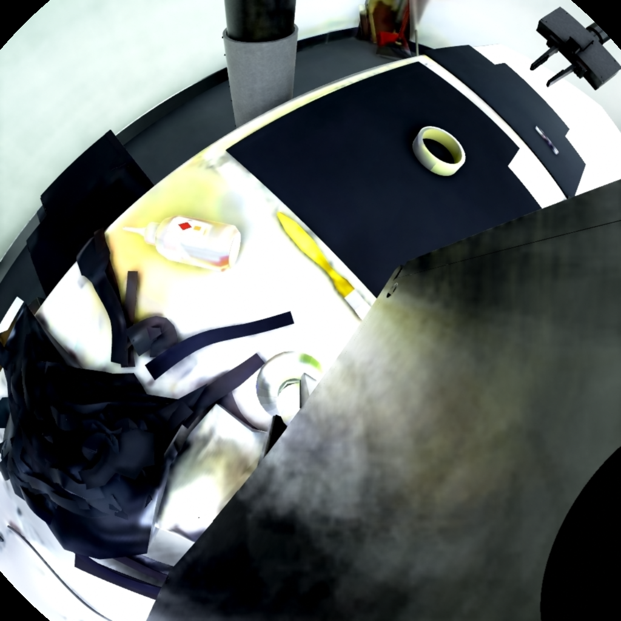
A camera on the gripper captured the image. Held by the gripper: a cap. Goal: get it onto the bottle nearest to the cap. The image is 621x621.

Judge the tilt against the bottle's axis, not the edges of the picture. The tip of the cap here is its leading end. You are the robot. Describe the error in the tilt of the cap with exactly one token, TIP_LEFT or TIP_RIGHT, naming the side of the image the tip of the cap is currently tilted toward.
TIP_LEFT

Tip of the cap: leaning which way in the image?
Left

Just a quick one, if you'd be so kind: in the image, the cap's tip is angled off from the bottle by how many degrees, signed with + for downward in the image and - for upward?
-20°

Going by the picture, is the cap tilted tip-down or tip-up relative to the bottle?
tip-up
